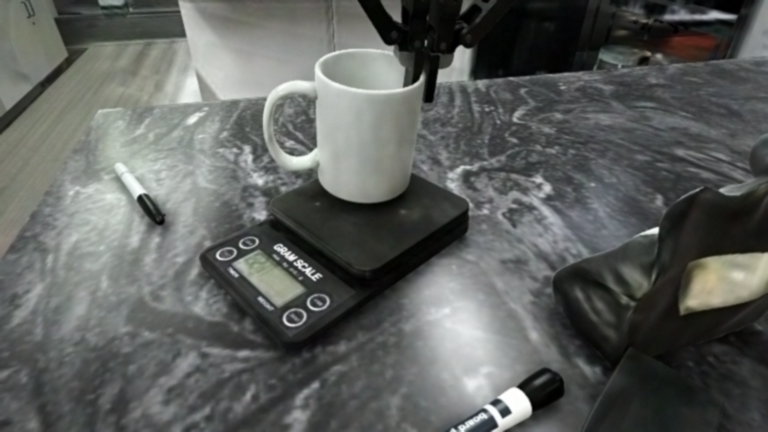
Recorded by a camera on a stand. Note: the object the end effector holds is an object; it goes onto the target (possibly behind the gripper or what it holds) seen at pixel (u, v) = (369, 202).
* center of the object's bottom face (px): (364, 176)
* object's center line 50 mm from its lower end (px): (367, 124)
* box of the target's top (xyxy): [262, 152, 477, 276]
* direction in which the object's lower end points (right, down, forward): [-0.08, 0.77, 0.64]
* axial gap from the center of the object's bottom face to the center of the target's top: 11 mm
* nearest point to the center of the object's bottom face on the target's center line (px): (369, 191)
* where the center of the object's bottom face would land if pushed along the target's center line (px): (364, 187)

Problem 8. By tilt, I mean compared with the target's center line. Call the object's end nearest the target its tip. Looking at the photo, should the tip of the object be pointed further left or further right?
It should be pointed further right.

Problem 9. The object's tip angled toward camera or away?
away

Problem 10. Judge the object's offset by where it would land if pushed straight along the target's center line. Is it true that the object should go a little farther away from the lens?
No

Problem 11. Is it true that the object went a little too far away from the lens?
Yes
